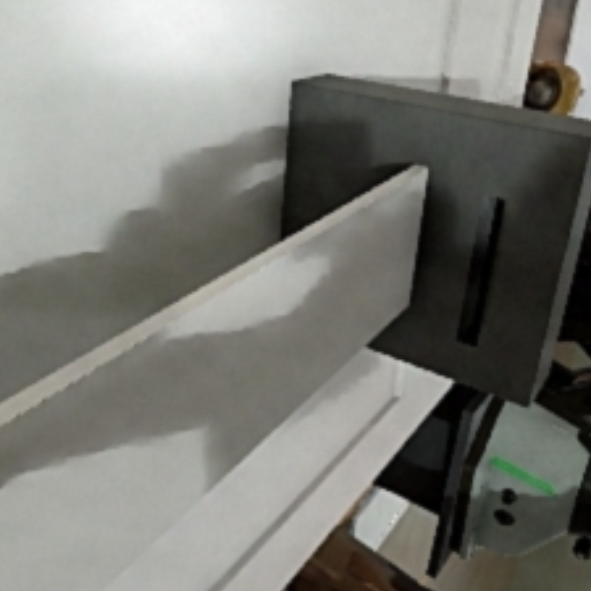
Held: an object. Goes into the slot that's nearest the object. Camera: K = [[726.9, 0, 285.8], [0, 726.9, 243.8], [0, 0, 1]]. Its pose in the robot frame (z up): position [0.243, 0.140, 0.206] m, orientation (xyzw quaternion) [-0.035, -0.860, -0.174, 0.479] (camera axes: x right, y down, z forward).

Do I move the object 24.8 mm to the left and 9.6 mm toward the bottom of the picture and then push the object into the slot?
No. That move goes the wrong way. Shift the object 24.8 mm to the right and 9.6 mm toward the bottom of the picture. Then push it straight in.
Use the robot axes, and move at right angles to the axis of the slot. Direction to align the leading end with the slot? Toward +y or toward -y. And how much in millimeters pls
7.5 mm +y
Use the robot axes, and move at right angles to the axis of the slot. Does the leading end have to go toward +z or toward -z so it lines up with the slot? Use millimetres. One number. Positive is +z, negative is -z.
25.5
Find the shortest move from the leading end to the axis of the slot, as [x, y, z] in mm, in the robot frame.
[-0.5, 7.5, 25.5]
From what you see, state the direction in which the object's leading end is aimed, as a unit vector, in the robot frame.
[-1.00, -0.09, -0.01]
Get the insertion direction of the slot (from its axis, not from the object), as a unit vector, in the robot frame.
[-1.00, -0.06, 0.00]
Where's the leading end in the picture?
(412, 237)
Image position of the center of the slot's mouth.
(479, 273)
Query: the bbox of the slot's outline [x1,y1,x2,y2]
[456, 194, 505, 347]
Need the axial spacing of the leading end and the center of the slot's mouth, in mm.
3.3
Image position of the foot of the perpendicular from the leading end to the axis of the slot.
(476, 276)
